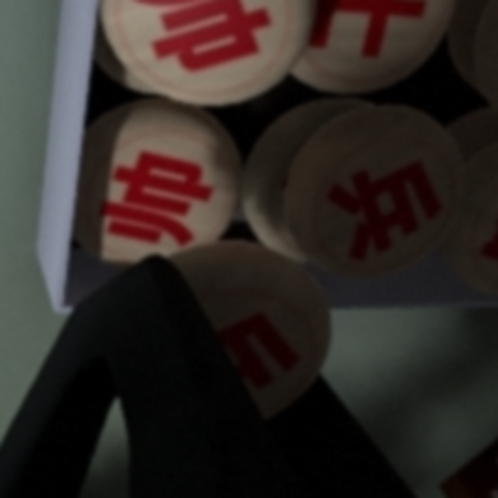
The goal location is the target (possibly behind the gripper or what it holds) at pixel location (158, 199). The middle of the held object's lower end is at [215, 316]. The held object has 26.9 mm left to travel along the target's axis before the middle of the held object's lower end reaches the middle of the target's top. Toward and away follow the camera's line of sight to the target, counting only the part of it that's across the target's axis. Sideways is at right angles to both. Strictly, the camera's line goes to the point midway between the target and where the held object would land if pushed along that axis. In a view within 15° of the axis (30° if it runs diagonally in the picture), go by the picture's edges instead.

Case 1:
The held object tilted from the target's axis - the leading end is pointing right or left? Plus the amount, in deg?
8.9° right

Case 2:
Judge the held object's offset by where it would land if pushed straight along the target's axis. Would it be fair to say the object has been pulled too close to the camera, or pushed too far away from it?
pushed
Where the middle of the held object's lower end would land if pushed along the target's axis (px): [163, 213]
